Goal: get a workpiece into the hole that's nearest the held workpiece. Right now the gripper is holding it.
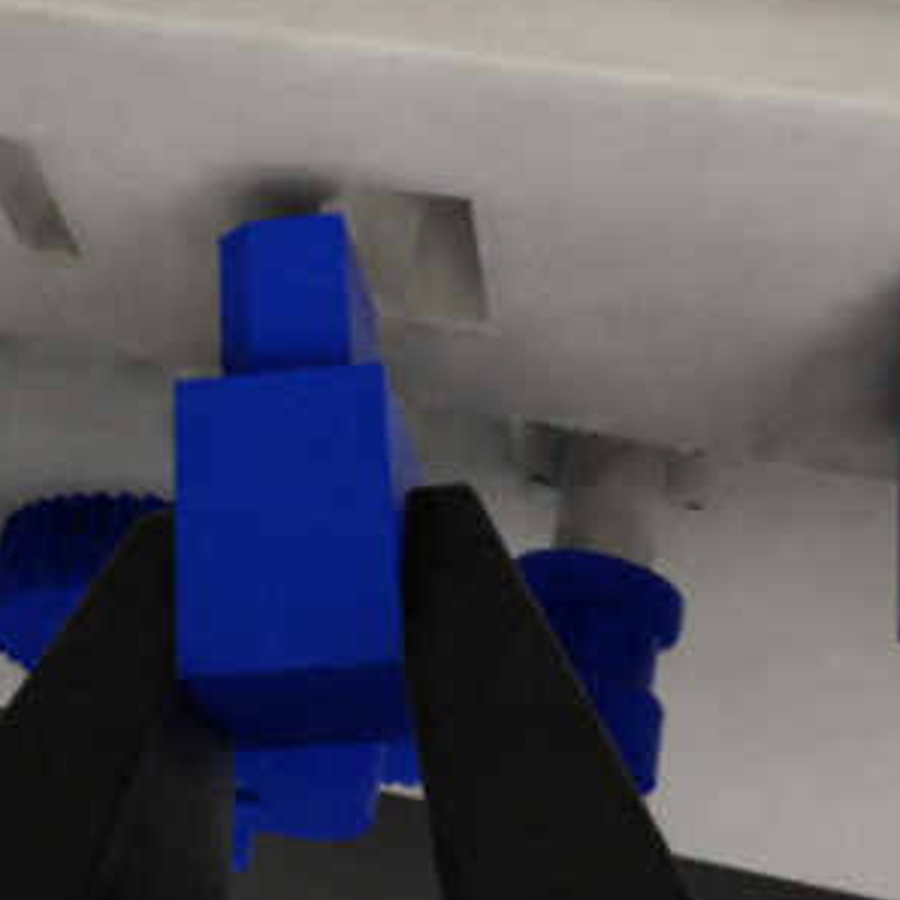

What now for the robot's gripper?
Swing the workpiece's tail end 16° left, pivoting on its leading end. Move the workpiece 6.5 mm right and 4.3 mm away from the camera. Then slide it straight in.

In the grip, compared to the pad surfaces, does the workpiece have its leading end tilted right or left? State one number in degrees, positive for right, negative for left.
0
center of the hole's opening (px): (404, 260)
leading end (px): (298, 271)
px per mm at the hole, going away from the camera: 6.7
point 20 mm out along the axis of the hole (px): (340, 554)
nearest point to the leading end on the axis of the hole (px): (390, 323)
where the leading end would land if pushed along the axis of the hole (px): (314, 207)
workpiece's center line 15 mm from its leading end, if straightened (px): (241, 498)
